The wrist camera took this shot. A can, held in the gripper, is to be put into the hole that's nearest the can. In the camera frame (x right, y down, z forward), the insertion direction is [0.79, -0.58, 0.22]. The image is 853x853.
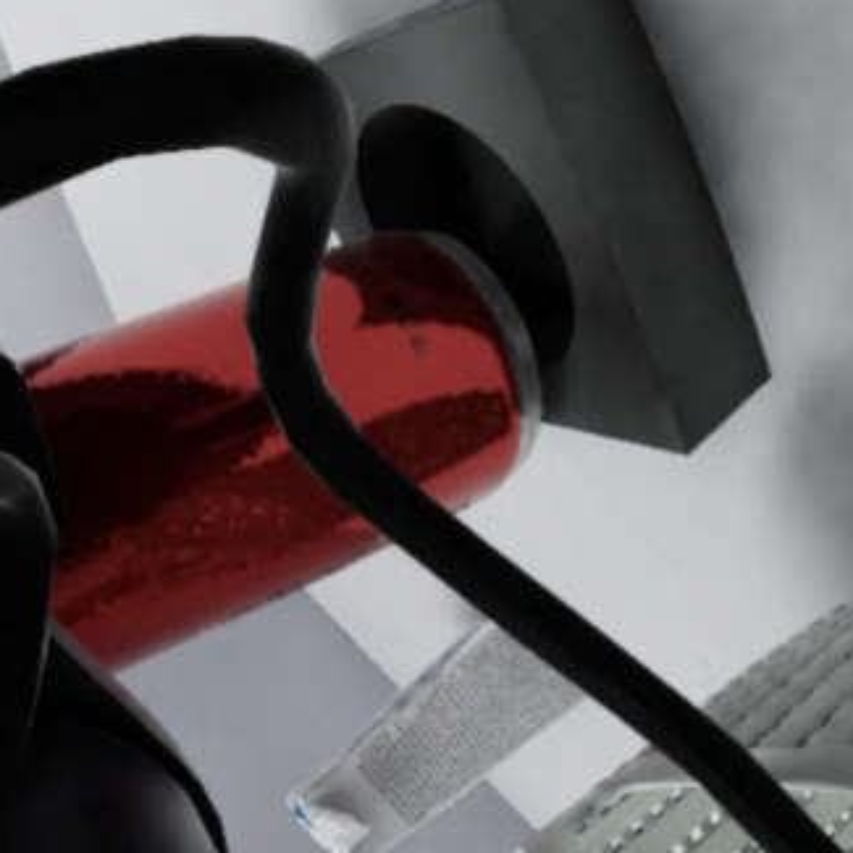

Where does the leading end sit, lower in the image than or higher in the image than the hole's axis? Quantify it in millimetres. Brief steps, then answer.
Leading end at (459, 353), hole at (457, 244)
Gap along the axis ≈ 7.1 mm
Pushed straight in, it lands at (483, 336)
Its miss has a component of 89.5 px down in the image
Scale that way ≈ 4.98 px/mm
Offset = 89.5 / 4.98 = 18.0 mm
Answer: Lower, 18.0 mm
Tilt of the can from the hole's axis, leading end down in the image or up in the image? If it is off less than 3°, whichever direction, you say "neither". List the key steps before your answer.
Leading end at (459, 353)
50 mm back along its center line: (244, 443)
If it were straight, that would be at (266, 494)
The difference has a component of 55.7 px up in the image
At about 5.33 px/mm, that's 55.7 / 5.33 = 10.5 mm
Its back end leans asin(10.5 / 50) = 12° that way, so its leading end points down in the image
Answer: Down
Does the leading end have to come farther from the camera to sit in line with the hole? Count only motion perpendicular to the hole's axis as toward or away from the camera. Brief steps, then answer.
Leading end at (459, 353), hole at (457, 244)
Gap along the axis ≈ 7.1 mm
Pushed straight in, it lands at (483, 336)
Its miss has a component of 31.7 px farther from the camera
Scale that way ≈ 2.39 px/mm
Offset = 31.7 / 2.39 = 13.3 mm
Answer: No
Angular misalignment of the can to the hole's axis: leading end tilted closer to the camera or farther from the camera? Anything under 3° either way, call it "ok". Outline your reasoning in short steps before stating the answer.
If it were straight, the can would be seen about 64° from end-on
It's seen about 59° from end-on
Its back end leans 64 - 59 = 5° closer to the camera, so its leading end points farther from the camera
Answer: Farther
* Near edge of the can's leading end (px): (524, 317)
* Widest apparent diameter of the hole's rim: 311 px
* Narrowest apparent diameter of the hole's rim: 155 px
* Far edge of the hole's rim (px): (405, 288)
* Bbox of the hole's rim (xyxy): [355, 105, 574, 374]
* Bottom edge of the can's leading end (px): (512, 471)
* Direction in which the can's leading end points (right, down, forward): [0.87, -0.38, 0.31]
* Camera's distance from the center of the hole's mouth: 19.9 cm
